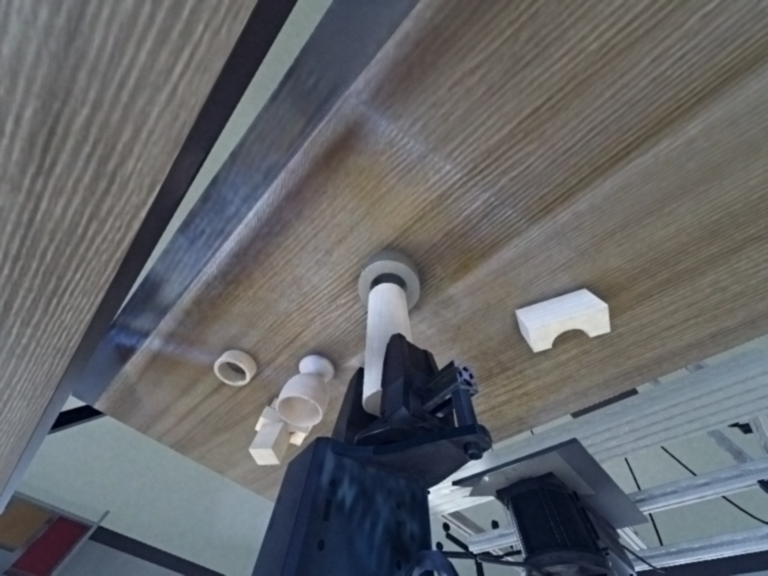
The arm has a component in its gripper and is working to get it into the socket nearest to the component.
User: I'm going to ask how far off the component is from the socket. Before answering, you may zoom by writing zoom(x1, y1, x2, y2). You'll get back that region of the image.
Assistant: zoom(320, 250, 430, 360)
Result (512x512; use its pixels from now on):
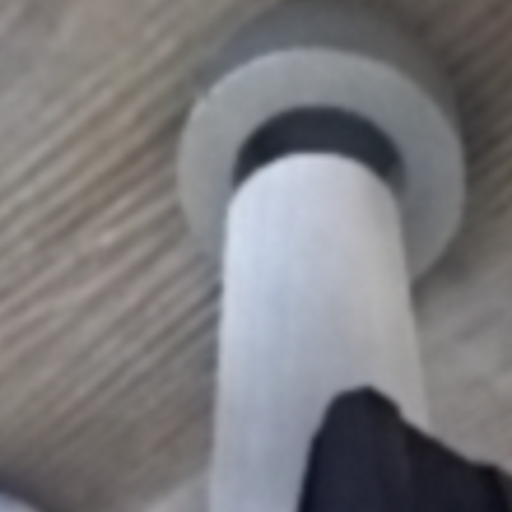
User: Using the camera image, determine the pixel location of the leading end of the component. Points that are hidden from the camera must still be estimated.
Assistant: x=312, y=224
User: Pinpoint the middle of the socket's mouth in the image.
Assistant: x=319, y=186
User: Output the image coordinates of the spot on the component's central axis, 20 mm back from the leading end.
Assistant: x=316, y=298
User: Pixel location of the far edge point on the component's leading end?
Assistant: x=304, y=290
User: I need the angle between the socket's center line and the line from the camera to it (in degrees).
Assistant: 27.3 degrees
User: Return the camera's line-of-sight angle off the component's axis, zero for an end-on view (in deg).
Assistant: 36.5 degrees
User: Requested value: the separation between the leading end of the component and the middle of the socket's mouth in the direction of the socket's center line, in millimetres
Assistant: 8.2 mm
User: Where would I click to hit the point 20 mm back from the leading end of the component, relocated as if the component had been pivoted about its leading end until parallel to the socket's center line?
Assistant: x=305, y=285
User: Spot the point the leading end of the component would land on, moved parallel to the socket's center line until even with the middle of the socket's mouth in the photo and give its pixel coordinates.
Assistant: x=315, y=202
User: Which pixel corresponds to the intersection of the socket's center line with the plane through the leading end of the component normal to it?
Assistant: x=316, y=207
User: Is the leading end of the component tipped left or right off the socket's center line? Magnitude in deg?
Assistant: Left, 5.5 degrees
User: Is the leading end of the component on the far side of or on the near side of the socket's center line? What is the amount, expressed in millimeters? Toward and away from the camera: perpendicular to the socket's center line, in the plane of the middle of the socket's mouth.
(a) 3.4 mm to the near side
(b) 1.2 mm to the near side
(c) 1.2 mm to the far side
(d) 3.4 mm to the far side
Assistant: d
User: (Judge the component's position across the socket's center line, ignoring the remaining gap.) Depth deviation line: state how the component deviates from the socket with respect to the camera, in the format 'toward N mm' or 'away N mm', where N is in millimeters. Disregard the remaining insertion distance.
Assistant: away 3.4 mm
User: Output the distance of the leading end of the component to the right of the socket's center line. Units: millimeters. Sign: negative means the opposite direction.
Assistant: -0.4
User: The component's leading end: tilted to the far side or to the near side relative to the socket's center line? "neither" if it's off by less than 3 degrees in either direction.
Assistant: Near side
